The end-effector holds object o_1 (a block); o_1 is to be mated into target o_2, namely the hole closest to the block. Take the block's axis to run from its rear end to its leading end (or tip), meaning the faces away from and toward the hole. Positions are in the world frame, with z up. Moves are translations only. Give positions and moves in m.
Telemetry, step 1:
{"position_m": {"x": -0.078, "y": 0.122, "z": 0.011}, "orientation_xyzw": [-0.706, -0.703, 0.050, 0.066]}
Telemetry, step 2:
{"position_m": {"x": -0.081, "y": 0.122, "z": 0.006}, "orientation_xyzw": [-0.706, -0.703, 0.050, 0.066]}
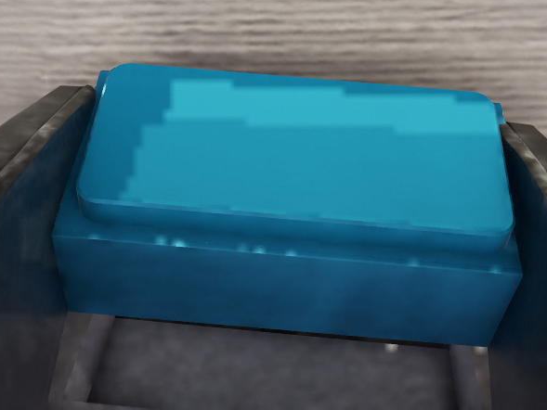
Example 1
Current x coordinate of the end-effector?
-0.081 m
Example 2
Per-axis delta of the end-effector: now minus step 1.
{"x": -0.003, "y": 0.000, "z": -0.005}
